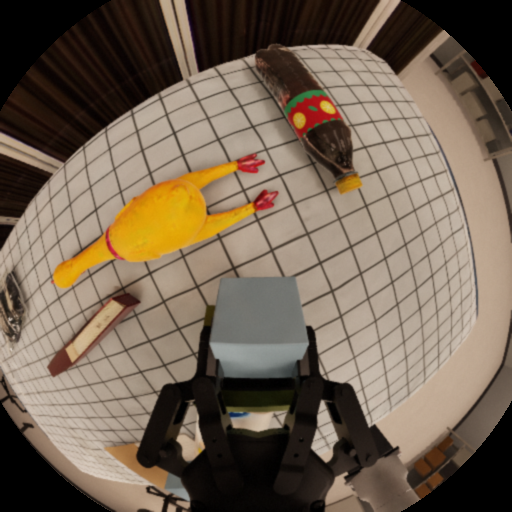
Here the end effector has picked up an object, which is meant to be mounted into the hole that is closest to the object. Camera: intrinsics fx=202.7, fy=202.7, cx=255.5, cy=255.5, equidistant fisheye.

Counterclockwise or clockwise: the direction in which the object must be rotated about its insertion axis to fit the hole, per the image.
counterclockwise
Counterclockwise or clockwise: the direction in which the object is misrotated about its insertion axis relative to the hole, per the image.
clockwise
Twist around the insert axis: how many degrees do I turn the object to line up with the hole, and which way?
2°, counterclockwise
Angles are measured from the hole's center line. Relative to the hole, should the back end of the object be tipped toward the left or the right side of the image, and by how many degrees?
Toward the right side, 4 degrees
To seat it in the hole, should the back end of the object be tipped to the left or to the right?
right
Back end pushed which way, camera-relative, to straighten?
Away from the camera.
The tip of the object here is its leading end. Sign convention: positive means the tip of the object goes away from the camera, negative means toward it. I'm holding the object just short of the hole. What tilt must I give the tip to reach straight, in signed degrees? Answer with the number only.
-2
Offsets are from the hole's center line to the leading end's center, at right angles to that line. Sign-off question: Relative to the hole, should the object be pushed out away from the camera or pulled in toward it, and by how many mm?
In toward the camera, 3.4 mm
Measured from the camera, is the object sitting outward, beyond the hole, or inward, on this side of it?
Outward
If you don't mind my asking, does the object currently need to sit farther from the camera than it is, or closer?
closer
